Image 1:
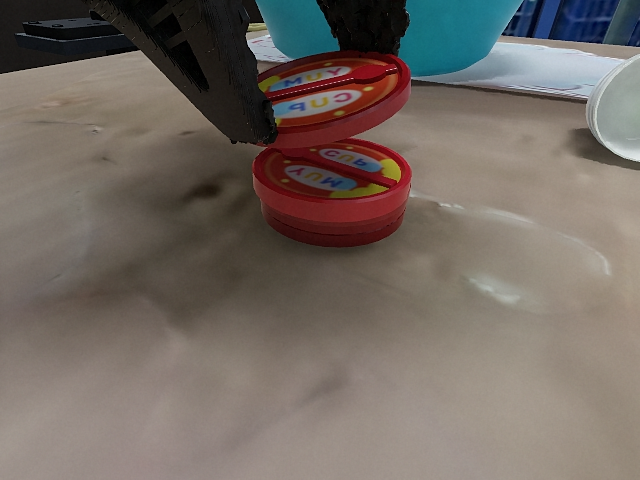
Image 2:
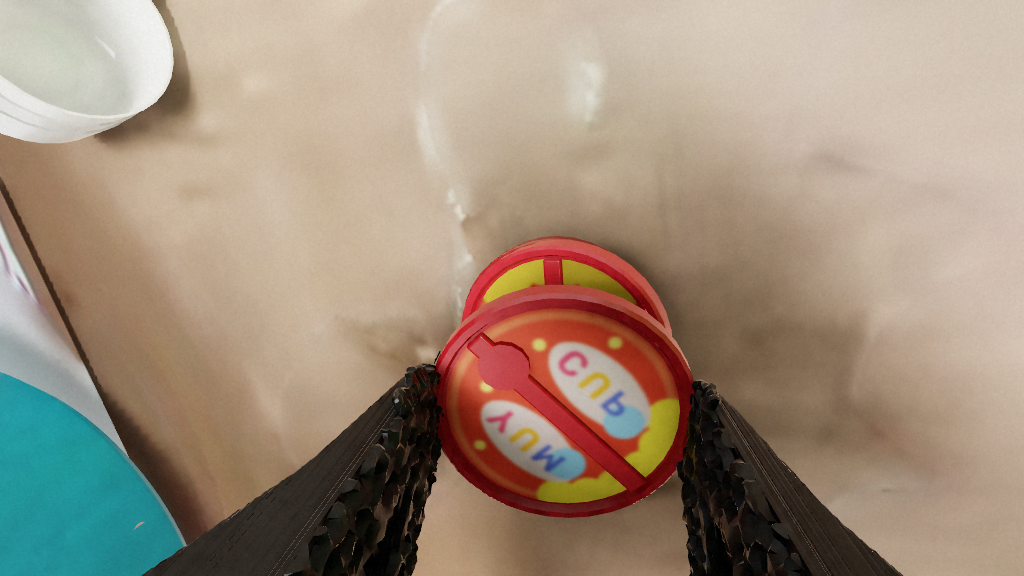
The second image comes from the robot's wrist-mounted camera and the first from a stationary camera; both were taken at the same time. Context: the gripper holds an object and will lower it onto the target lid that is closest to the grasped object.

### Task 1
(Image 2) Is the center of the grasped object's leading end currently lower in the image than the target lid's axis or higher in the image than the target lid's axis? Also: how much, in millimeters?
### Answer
1.1 mm lower
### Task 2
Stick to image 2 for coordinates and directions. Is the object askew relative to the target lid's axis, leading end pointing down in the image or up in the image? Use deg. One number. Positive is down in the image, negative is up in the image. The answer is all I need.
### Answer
-4
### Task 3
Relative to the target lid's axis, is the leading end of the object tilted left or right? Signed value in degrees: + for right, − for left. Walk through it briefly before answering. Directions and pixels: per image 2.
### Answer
Leading end at [560, 404]
10 mm back along its center line: [558, 437]
If it were straight, that would be at [544, 431]
The difference has a component of 13.9 px right
At about 5.58 px/mm, that's 13.9 / 5.58 = 2.5 mm
Its tail end leans asin(2.5 / 10) = 14° that way, so its leading end points left
Answer: -14
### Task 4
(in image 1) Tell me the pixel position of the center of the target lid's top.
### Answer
[332, 162]
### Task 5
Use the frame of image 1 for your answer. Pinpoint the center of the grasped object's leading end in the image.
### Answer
[317, 99]
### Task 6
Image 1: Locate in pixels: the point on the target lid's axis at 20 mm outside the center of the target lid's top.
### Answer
[335, 96]
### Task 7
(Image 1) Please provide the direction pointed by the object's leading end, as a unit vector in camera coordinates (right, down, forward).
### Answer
[0.19, 0.71, 0.67]
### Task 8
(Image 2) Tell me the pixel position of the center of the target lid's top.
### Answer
[557, 352]
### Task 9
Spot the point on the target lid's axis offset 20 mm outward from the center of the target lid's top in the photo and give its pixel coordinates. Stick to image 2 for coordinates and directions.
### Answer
[529, 392]
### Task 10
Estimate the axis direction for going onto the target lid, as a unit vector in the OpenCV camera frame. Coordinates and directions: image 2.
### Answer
[0.35, -0.29, 0.89]
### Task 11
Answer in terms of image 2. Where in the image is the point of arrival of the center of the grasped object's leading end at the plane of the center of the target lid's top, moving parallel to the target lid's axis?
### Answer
[584, 360]
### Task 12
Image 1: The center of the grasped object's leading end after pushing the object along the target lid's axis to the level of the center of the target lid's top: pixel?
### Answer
[316, 167]
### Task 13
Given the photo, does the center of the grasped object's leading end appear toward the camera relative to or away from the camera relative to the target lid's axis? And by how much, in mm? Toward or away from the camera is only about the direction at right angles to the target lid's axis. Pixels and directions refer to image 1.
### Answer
4.3 mm toward
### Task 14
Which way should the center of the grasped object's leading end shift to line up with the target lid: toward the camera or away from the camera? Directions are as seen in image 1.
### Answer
Away
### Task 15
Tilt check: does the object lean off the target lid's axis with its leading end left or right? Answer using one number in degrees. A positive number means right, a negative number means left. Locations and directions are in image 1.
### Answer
13
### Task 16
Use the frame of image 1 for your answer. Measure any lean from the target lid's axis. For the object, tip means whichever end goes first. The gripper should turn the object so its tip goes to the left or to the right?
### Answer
So the tip goes to the left.
